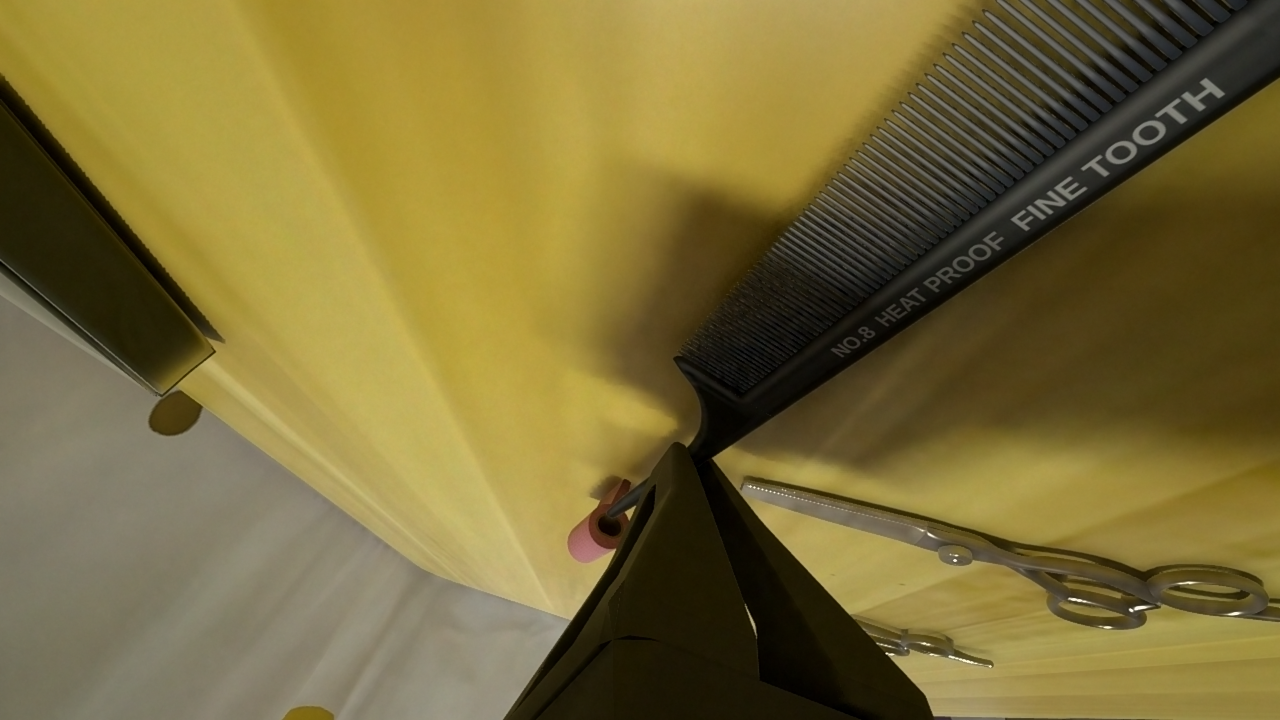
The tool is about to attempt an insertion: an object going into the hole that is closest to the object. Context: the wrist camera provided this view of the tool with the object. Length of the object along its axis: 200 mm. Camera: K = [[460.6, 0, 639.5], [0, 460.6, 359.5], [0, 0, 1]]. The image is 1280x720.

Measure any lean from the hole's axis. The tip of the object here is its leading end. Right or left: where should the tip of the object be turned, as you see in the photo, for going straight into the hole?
right
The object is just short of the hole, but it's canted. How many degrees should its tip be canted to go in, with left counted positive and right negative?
-4°
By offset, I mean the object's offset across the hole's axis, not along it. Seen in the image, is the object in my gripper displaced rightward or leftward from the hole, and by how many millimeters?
Leftward, 2 mm
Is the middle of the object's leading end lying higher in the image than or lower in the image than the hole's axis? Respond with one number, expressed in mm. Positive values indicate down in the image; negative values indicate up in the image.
-3
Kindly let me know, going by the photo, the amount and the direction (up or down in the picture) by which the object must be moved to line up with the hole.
Down, 3 mm
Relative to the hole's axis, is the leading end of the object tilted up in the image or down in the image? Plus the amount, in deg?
down, 1 deg
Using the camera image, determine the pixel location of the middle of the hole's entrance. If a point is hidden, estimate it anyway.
(609, 525)
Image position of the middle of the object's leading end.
(609, 515)
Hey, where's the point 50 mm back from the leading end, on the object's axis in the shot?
(667, 476)
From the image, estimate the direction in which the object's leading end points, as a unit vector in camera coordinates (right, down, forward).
[-0.42, 0.50, 0.76]
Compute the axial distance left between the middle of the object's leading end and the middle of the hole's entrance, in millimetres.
6 mm
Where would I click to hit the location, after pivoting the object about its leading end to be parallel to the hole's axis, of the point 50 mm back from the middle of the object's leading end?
(657, 478)
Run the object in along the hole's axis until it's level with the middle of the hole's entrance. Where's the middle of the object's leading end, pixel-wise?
(605, 518)
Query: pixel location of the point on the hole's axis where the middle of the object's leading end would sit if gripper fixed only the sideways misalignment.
(613, 522)
